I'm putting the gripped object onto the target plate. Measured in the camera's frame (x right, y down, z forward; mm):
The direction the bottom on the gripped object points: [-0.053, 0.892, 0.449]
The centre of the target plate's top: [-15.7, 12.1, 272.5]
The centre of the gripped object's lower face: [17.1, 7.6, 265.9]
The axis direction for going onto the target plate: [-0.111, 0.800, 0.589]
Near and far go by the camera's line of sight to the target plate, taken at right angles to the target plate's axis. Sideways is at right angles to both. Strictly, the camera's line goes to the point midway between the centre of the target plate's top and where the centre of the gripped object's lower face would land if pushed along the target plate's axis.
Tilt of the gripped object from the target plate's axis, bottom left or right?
Right
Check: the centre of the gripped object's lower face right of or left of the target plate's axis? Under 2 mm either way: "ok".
Right
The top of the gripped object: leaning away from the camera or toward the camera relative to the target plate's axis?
Away
